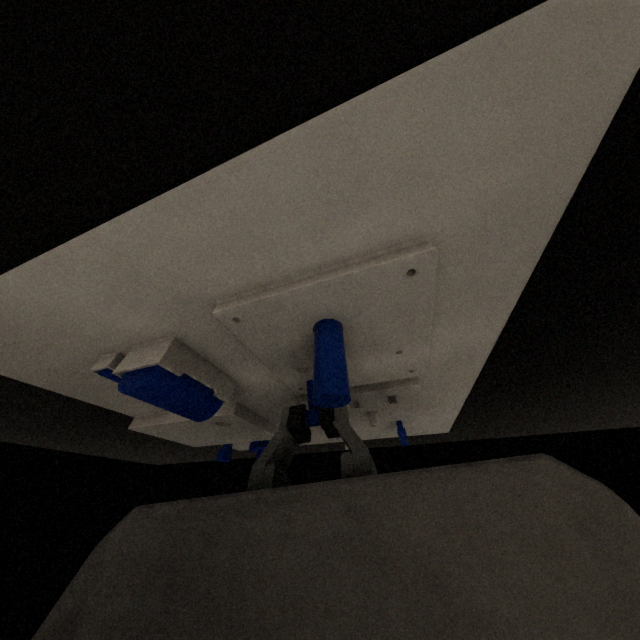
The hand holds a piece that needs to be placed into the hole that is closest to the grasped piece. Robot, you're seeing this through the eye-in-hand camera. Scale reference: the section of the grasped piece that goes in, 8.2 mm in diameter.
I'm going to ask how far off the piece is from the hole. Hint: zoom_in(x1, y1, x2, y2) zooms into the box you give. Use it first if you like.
zoom_in(250, 340, 350, 440)
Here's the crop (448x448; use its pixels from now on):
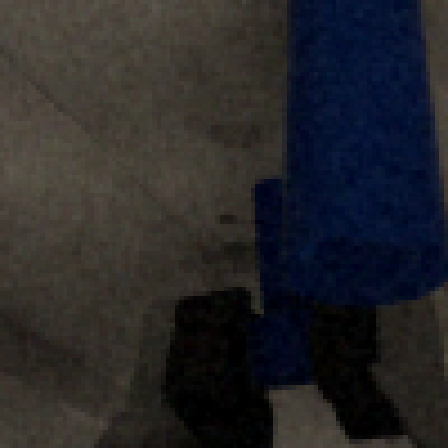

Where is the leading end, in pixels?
(277, 186)

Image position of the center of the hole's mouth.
(233, 135)

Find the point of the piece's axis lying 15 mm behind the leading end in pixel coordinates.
(286, 283)

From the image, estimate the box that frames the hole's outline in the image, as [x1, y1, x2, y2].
[207, 121, 260, 149]

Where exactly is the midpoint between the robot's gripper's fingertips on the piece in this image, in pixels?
(294, 291)

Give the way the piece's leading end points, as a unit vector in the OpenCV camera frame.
[-0.12, -0.79, 0.61]

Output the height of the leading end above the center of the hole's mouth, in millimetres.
7.9

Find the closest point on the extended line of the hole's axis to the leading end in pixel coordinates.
(230, 180)

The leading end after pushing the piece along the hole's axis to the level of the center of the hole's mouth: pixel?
(278, 142)

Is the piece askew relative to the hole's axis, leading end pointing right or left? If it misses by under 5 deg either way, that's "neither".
Left

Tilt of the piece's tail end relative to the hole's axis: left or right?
Right

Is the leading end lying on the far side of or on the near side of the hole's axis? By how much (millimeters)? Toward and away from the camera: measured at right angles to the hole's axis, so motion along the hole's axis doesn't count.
1.6 mm to the far side
